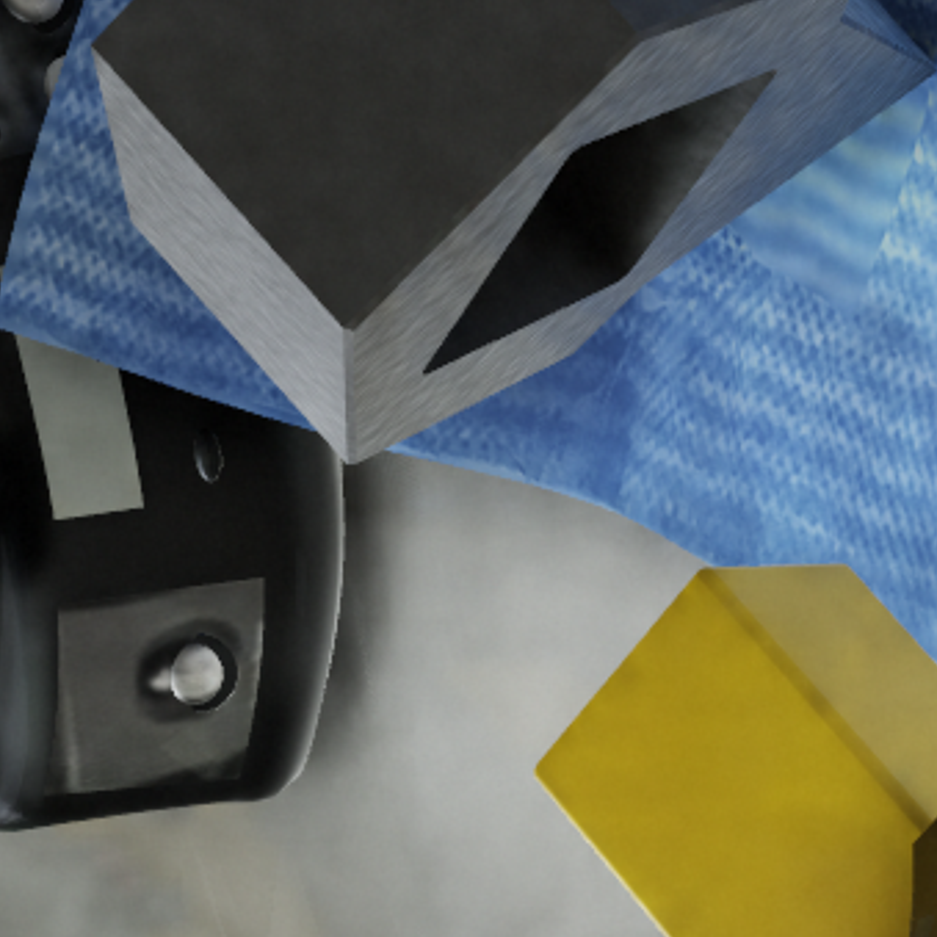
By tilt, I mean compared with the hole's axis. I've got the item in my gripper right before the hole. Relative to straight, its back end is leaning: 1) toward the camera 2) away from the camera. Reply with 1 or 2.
1
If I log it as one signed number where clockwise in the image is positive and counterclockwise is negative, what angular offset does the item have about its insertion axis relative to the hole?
19.3°
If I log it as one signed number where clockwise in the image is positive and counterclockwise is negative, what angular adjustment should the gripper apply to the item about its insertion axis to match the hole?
-19.3°
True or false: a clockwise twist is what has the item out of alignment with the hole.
True
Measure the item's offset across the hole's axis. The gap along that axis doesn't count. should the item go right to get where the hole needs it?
yes
